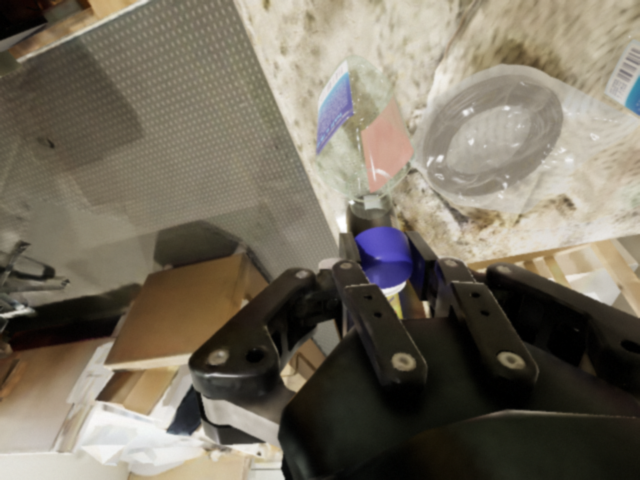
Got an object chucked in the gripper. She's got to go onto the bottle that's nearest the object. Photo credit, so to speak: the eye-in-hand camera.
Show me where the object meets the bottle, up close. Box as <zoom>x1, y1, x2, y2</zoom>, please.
<zoom>310, 170, 450, 310</zoom>
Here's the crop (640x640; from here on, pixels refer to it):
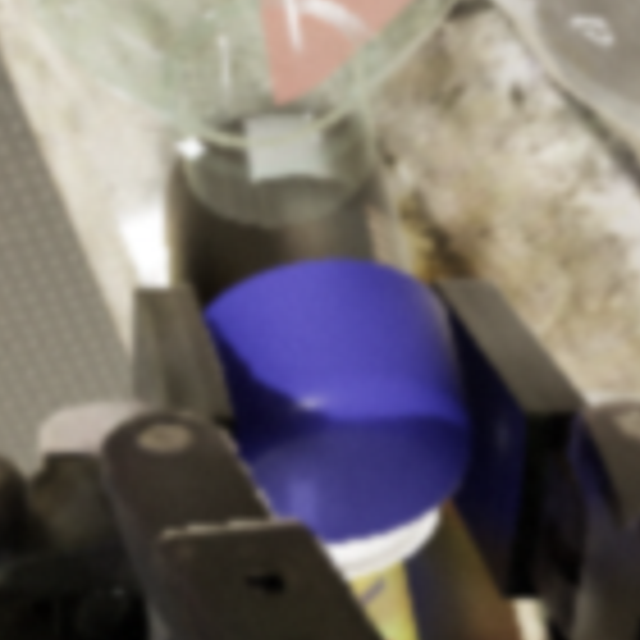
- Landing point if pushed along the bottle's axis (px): x=286, y=168
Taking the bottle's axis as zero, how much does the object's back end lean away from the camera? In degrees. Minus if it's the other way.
3
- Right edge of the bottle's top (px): x=377, y=140
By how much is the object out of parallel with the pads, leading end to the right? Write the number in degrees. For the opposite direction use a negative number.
0
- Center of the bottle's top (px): x=280, y=157
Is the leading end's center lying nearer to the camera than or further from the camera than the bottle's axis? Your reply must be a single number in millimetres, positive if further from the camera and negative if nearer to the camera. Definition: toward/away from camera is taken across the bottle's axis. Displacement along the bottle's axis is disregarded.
2.1
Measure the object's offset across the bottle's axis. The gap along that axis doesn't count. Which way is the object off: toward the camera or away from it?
Away from the camera, 2.1 mm.
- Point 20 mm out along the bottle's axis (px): x=295, y=262
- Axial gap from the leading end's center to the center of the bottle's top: 32.3 mm
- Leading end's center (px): x=314, y=346
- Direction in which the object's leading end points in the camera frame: [-0.02, -0.76, 0.64]
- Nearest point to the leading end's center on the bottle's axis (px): x=306, y=335
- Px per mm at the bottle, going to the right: 7.6
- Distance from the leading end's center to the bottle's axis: 2.2 mm
